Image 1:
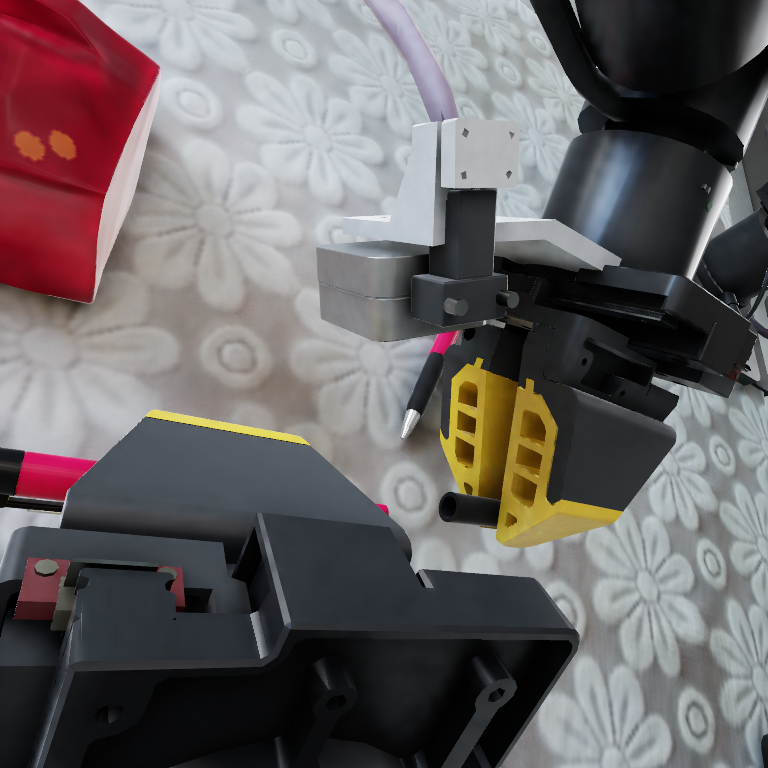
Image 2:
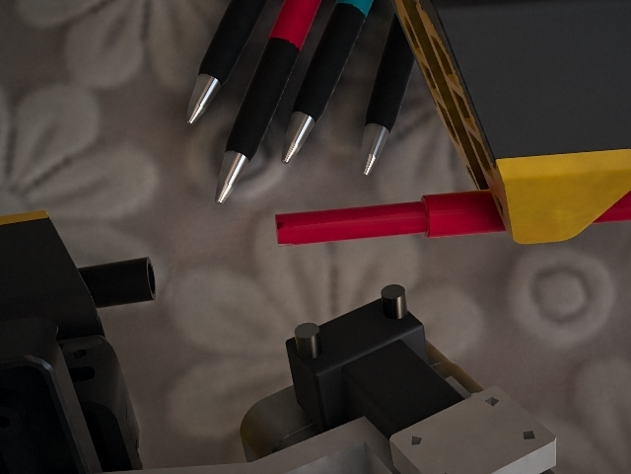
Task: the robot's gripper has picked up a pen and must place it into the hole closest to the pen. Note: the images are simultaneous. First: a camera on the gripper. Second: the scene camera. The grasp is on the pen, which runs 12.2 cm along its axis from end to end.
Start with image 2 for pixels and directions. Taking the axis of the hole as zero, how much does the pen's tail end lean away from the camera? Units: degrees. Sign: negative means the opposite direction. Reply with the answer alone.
5
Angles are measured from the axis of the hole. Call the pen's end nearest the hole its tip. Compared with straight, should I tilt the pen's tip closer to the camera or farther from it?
Farther from the camera.
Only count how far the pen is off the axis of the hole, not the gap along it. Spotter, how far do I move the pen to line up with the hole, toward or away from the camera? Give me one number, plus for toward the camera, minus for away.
+1 mm
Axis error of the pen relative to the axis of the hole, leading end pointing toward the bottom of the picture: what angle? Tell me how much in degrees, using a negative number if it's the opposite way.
-4
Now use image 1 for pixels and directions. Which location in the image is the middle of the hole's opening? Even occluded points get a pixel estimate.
(448, 506)
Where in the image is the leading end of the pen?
(382, 516)
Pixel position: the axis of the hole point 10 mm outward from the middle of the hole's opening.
(426, 503)
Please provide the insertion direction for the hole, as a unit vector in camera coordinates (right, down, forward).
[0.80, 0.22, 0.56]
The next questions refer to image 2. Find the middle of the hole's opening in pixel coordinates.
(151, 278)
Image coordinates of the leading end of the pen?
(276, 230)
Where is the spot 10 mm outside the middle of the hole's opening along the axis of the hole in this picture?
(193, 272)
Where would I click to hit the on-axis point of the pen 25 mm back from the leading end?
(382, 221)
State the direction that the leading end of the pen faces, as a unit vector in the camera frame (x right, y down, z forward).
[-0.99, 0.09, -0.08]
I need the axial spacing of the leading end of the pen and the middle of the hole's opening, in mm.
30 mm
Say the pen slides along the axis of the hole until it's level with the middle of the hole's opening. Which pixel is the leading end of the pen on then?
(147, 250)
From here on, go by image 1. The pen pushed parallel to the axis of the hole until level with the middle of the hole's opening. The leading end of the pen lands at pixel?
(453, 524)
